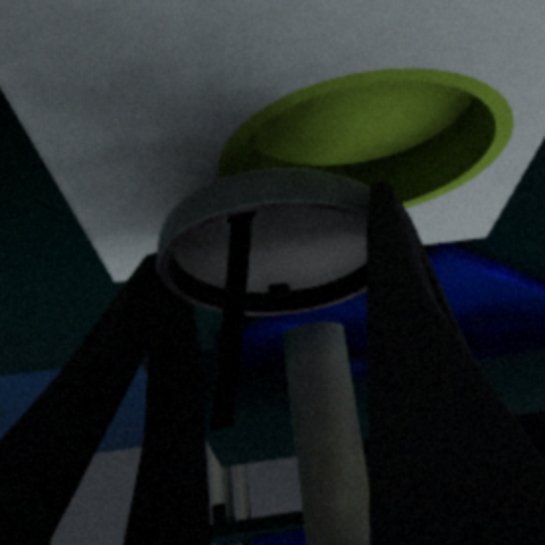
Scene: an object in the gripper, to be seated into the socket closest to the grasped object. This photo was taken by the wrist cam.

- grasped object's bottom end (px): [277, 226]
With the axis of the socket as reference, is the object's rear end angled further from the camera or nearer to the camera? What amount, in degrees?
nearer, 6°
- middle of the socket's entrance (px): [366, 156]
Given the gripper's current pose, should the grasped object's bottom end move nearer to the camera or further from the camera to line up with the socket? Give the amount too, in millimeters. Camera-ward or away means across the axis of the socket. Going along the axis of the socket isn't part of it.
nearer, 5.2 mm
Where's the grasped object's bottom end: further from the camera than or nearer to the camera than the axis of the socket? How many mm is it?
further, 5.2 mm
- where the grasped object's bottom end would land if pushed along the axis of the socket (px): [272, 183]
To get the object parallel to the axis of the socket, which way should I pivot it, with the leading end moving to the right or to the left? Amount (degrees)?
left, 2°
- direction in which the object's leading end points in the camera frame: [-0.09, -0.77, 0.63]
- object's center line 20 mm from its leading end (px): [283, 318]
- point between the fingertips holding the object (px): [275, 236]
